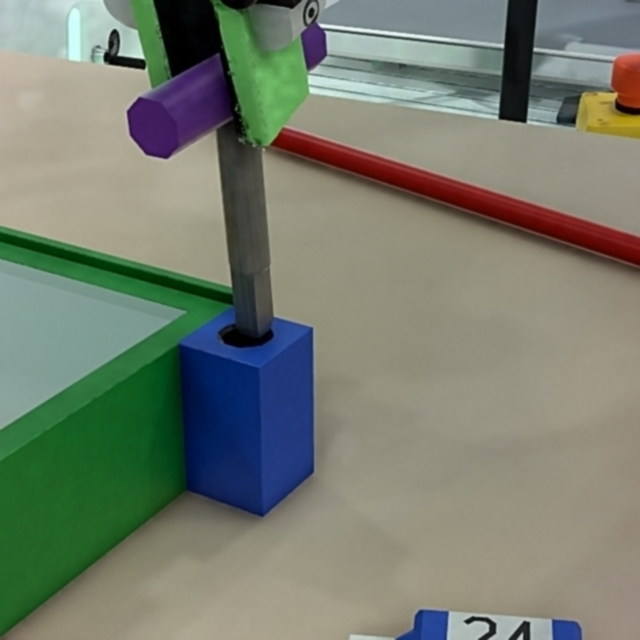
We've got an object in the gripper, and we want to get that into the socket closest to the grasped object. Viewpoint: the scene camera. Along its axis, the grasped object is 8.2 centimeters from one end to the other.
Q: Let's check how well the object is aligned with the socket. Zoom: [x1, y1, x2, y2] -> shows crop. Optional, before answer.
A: [190, 210, 340, 360]
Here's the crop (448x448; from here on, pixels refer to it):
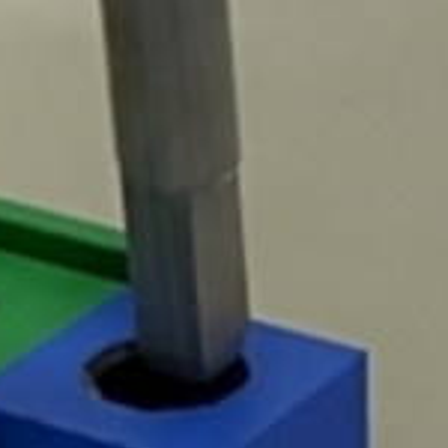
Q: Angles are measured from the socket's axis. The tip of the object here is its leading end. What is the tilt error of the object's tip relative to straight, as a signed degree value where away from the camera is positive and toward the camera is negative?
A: +3.4°
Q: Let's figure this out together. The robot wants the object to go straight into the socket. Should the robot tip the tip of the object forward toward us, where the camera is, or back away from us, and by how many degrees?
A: Forward toward us, 3.4 degrees.
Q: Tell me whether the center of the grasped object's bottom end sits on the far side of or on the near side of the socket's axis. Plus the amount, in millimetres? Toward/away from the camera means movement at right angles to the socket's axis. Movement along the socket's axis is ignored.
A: near side, 1.4 mm
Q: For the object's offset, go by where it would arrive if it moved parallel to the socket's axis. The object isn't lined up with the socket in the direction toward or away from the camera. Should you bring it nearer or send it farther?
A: Farther
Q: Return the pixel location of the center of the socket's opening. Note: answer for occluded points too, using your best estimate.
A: (166, 372)
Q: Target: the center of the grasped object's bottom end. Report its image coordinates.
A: (196, 363)
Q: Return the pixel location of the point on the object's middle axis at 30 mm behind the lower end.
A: (170, 78)
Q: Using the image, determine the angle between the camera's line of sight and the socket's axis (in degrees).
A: 63.1 deg
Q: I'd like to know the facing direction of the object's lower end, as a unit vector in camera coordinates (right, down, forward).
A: [0.05, 0.87, 0.50]
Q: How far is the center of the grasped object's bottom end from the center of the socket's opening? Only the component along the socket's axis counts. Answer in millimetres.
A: 1.5 mm
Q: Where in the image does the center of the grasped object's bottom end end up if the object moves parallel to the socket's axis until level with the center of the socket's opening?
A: (196, 378)
